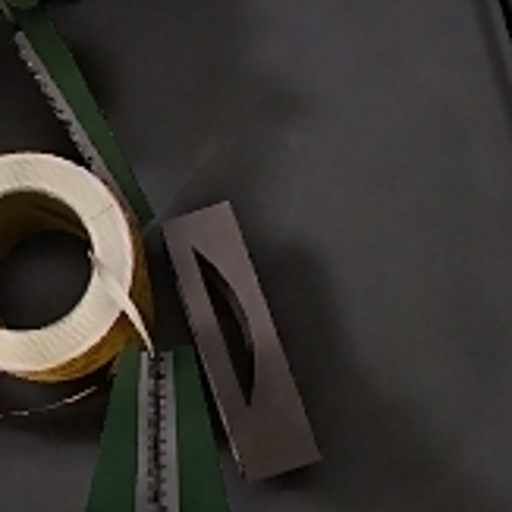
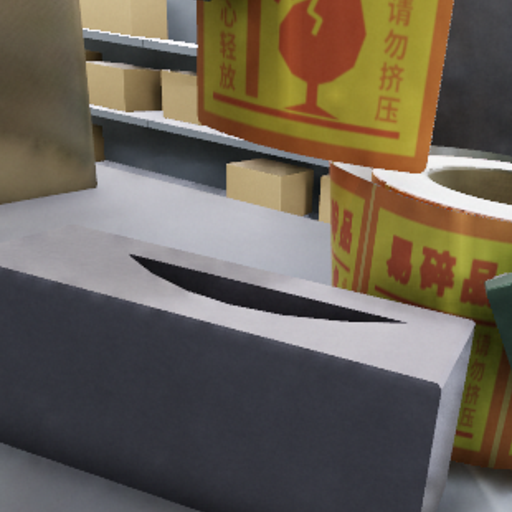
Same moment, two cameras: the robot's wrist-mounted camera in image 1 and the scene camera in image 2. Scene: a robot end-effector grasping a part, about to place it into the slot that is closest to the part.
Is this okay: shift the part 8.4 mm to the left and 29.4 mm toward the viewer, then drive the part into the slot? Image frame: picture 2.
Not yet. Swing the part's top 3° away from the viewer, pivoting on its bottom. Then make that move, and guide it straight in.
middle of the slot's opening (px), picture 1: [233, 321]
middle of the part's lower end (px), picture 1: [144, 370]
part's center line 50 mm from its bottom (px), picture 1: [135, 349]
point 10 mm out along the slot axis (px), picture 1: [234, 318]
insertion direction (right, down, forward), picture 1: [0.09, 0.16, 0.98]
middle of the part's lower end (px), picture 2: [298, 150]
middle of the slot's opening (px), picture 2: [245, 295]
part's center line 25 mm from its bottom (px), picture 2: [307, 13]
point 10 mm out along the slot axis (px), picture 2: [246, 237]
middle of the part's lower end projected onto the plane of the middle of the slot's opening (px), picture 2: [294, 241]
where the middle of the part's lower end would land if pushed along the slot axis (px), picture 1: [148, 374]
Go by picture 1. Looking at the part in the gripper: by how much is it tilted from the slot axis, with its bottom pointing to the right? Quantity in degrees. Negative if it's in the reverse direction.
-1
